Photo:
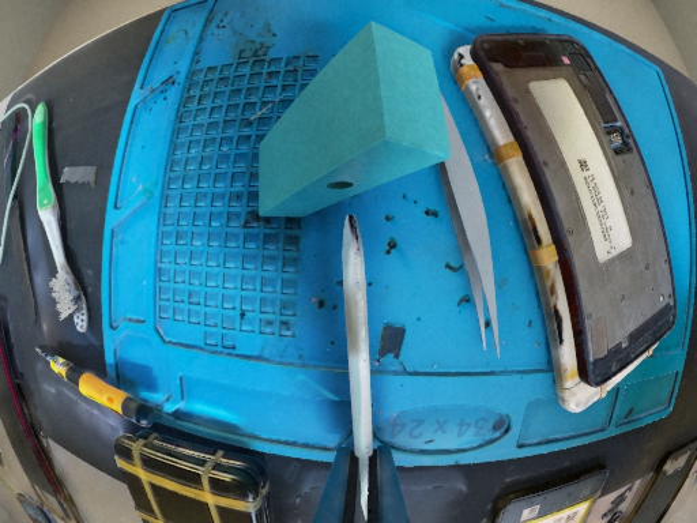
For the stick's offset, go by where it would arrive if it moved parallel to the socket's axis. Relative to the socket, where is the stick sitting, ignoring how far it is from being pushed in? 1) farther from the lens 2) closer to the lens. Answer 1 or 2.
1
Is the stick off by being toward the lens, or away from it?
Away from the lens, 8.8 mm.
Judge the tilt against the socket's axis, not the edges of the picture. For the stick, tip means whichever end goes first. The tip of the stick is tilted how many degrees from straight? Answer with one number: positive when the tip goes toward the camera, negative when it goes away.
+7°
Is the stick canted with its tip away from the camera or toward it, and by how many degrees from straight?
Tip toward the camera, 7°
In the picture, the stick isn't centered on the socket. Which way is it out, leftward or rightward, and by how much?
Rightward, 2.2 mm
